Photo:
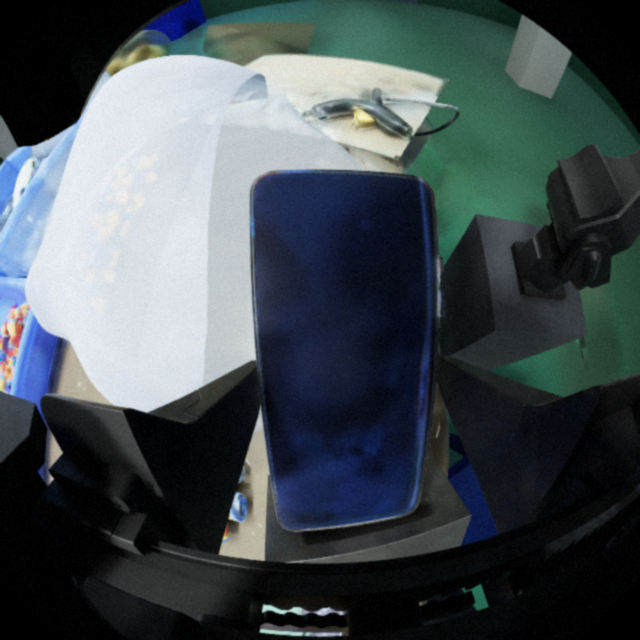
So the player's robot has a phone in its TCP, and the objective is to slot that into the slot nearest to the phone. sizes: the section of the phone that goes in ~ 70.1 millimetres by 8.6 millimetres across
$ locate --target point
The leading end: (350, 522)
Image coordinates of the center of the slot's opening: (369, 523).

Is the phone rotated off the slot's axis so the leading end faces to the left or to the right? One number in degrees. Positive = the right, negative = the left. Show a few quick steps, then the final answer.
Leading end at (350, 522)
50 mm back along its center line: (351, 443)
If it were straight, that would be at (338, 454)
The difference has a component of 14.7 px to the right
At about 2.48 px/mm, that's 14.7 / 2.48 = 5.9 mm
Its rear end leans asin(5.9 / 50) = 7° that way, so its leading end points to the left
Answer: -7
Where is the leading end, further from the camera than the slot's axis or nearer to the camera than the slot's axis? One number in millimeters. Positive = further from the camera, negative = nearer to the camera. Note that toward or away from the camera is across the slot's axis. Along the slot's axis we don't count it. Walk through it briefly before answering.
Leading end at (350, 522), slot at (369, 523)
Gap along the axis ≈ 7.8 mm
Pushed straight in, it lands at (351, 529)
Its miss has a component of 3.1 px nearer to the camera
Scale that way ≈ 1.49 px/mm
Offset = 3.1 / 1.49 = 2.1 mm
Answer: -2.1
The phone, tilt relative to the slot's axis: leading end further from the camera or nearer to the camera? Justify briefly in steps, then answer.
If it were straight, the phone would be seen about 34° from end-on
It's seen about 42° from end-on
Its rear end leans 42 - 34 = 8° further from the camera, so its leading end points nearer to the camera
Answer: Nearer
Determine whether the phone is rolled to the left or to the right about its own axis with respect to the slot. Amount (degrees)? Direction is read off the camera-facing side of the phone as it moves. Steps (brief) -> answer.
Across its leading end, its midline runs from (287, 527) to (408, 511)
Matched to the slot, that would run from (287, 527) to (408, 511)
So it's rolled about 0°
Answer: 0 degrees
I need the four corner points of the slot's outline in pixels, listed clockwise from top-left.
(298, 527), (430, 496), (439, 512), (300, 546)
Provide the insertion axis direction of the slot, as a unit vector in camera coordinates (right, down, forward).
[0.16, 0.95, 0.26]
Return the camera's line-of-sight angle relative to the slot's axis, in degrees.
33 degrees
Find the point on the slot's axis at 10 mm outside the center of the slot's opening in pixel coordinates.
(368, 513)
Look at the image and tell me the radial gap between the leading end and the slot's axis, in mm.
9.7 mm
